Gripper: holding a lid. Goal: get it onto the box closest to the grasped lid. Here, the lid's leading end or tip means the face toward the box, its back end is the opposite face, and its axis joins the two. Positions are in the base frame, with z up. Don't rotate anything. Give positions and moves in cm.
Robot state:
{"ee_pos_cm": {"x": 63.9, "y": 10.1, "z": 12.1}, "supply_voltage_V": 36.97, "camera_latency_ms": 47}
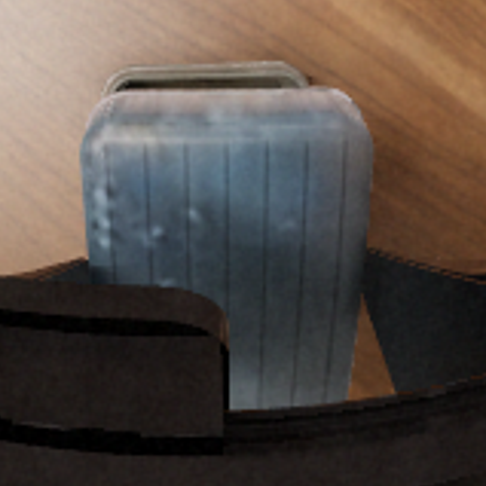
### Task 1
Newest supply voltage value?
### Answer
36.97 V
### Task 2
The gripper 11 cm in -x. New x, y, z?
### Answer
{"x": 52.9, "y": 10.1, "z": 12.1}
